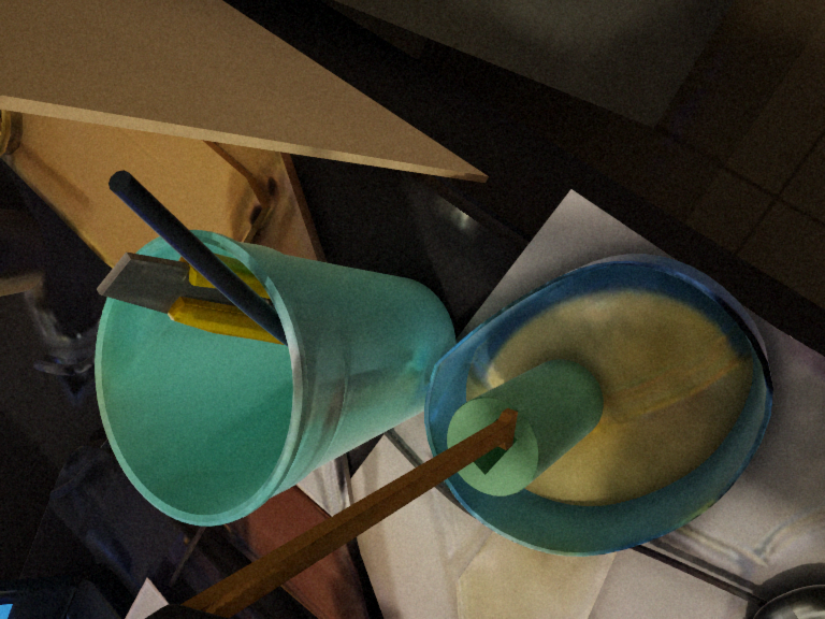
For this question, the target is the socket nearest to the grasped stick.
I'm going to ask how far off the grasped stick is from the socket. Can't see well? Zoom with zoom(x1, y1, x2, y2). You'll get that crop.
zoom(450, 330, 660, 540)
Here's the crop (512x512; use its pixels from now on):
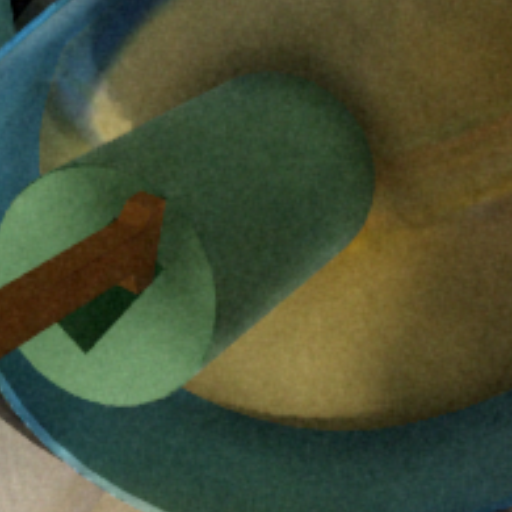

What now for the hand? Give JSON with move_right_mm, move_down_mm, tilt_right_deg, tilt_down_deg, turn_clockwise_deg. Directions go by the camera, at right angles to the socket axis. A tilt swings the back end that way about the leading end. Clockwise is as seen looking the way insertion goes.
{"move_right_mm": -6.6, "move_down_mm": 7.3, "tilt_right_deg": 5, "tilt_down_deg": -3, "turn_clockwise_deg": 29}
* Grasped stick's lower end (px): (147, 237)
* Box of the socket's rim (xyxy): [37, 216, 165, 354]
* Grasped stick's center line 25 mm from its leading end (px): (24, 312)
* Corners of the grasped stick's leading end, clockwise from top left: (141, 190), (166, 199), (152, 283), (128, 274)
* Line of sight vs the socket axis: 30 deg
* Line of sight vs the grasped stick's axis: 34 deg
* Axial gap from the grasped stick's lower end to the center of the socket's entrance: 2.6 mm
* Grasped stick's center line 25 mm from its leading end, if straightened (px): (43, 303)
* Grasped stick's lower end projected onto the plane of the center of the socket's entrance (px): (156, 231)
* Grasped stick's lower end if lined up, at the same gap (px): (90, 292)
